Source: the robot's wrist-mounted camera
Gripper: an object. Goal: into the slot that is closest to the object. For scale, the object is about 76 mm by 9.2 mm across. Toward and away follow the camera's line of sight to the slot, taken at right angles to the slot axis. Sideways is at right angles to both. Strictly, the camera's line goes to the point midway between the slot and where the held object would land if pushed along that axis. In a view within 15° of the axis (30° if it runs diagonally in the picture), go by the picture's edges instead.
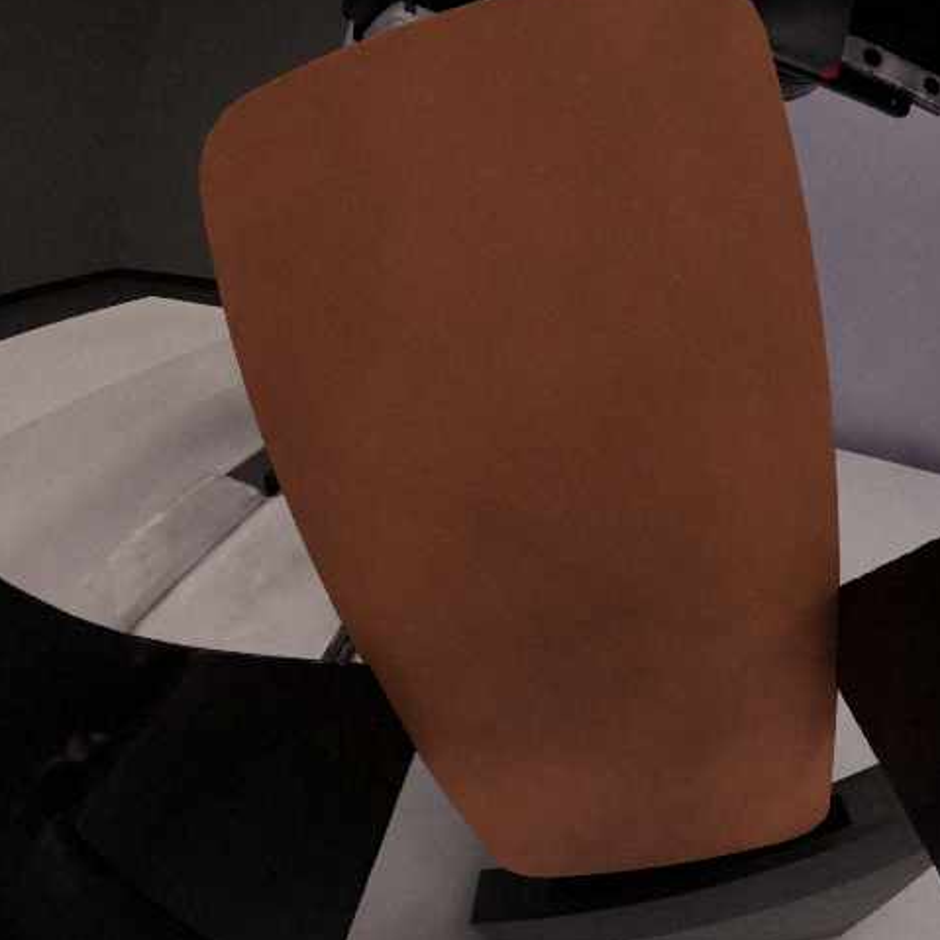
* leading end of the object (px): (664, 850)
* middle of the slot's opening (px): (693, 859)
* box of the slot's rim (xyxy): [548, 792, 852, 904]
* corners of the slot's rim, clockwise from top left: (551, 871), (839, 792), (852, 824), (548, 904)
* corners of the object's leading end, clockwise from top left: (531, 849), (796, 807), (806, 836), (529, 879)
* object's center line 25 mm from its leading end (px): (646, 797)
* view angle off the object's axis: 29°
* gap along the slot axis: 8.3 mm
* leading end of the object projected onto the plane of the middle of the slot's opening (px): (675, 866)
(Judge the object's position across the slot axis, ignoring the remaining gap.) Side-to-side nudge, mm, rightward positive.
4.6 mm
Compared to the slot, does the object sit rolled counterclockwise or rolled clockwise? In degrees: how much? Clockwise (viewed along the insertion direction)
0°
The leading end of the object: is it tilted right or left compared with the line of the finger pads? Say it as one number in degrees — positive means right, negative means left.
+1
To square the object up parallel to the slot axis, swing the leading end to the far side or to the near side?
near side
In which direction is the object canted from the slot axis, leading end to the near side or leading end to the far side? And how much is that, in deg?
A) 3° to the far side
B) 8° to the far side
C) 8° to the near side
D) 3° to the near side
B
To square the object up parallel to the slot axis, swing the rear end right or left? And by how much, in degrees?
8° left
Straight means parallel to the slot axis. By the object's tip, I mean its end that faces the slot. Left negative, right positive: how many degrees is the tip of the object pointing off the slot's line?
-8°
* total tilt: 11°
